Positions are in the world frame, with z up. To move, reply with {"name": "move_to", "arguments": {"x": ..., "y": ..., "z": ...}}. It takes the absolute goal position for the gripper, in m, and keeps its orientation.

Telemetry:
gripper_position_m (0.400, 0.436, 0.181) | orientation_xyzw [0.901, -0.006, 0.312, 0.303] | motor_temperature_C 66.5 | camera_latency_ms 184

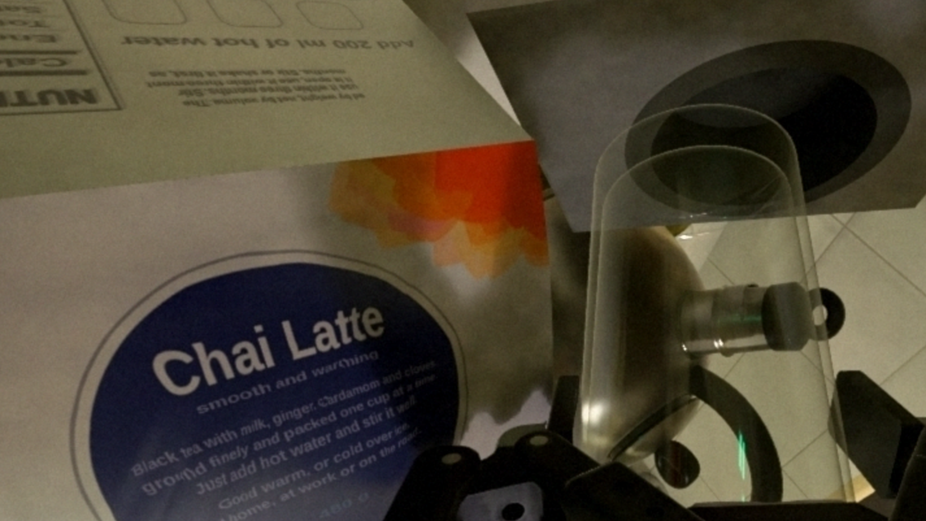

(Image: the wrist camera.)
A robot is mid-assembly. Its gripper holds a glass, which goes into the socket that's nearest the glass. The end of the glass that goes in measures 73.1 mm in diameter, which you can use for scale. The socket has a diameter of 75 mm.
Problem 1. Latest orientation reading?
[0.901, -0.006, 0.312, 0.303]
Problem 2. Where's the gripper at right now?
(0.400, 0.436, 0.181)
